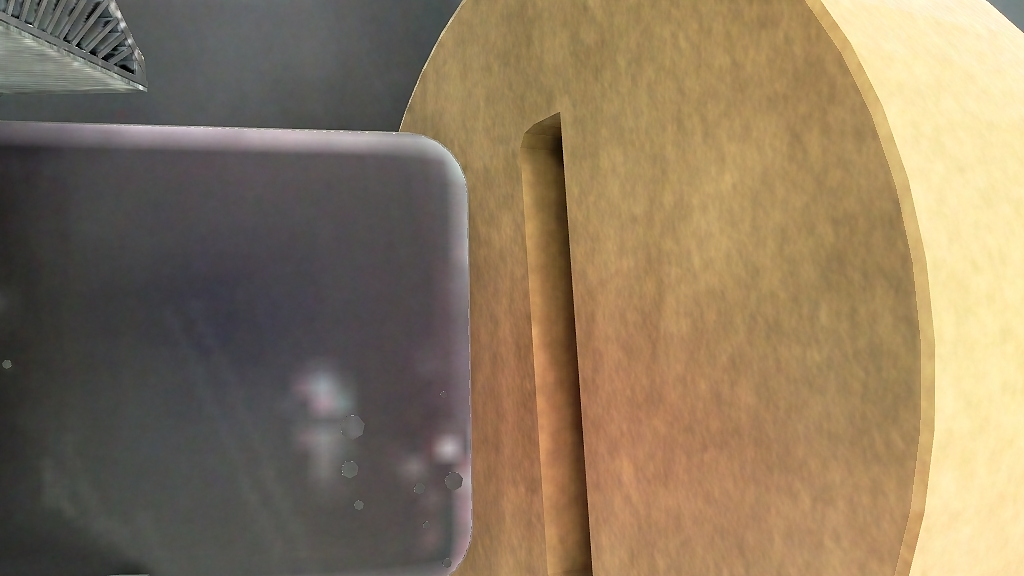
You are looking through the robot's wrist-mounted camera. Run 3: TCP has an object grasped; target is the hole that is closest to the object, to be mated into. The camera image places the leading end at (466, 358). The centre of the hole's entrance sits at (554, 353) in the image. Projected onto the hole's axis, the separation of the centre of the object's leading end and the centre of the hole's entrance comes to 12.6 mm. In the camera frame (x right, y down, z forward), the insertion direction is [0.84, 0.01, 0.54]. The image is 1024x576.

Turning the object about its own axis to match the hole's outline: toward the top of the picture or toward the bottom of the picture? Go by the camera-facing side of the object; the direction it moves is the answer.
Up

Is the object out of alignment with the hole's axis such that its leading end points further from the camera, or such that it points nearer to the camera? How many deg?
Nearer, 18°

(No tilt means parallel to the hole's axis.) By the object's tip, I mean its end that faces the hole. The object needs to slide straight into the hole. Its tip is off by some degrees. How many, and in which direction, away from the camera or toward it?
18 degrees, toward the camera.

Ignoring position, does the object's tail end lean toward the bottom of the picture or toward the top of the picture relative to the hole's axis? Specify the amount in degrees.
0°

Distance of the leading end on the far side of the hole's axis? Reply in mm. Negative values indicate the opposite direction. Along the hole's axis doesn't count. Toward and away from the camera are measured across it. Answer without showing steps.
9.4

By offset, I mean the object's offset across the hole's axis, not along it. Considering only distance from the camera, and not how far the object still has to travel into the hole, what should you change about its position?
Move it closer to the camera
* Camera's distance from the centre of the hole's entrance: 19.8 cm
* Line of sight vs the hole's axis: 55°
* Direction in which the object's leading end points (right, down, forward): [0.97, -0.01, 0.26]
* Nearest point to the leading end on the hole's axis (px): (494, 355)
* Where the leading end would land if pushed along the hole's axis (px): (525, 357)
